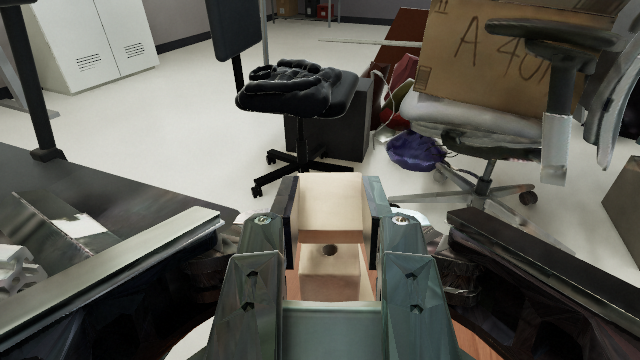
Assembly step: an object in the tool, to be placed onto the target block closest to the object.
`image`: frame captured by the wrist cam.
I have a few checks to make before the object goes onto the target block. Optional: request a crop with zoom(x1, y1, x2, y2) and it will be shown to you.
zoom(250, 170, 380, 300)
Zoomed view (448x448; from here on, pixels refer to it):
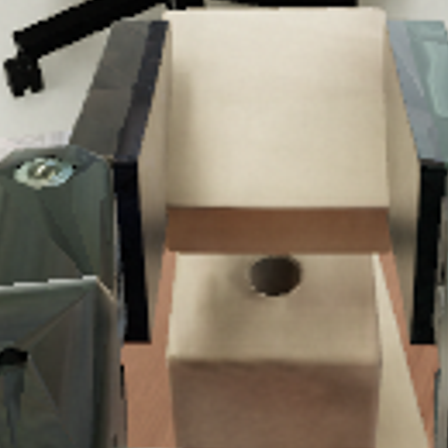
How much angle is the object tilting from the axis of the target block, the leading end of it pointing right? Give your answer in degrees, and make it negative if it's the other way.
0.2
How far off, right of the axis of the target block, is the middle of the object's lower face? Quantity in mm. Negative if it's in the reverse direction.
-0.2
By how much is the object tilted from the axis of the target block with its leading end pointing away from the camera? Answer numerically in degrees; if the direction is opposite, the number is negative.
20.6
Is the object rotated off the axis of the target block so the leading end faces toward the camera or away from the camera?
Away
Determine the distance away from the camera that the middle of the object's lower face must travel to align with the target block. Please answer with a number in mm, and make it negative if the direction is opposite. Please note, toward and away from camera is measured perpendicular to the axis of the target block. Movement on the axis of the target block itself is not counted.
-1.7
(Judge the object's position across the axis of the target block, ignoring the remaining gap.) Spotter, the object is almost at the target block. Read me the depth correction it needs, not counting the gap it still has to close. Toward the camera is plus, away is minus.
+1.7 mm
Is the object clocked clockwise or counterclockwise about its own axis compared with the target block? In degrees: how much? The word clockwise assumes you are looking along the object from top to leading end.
1.0° counterclockwise
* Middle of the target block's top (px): [274, 273]
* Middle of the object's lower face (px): [275, 155]
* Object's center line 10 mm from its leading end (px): [275, 118]
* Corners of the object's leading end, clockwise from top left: [169, 65], [378, 63], [393, 255], [160, 257]
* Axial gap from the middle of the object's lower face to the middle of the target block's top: 21.3 mm
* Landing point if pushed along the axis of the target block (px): [273, 264]
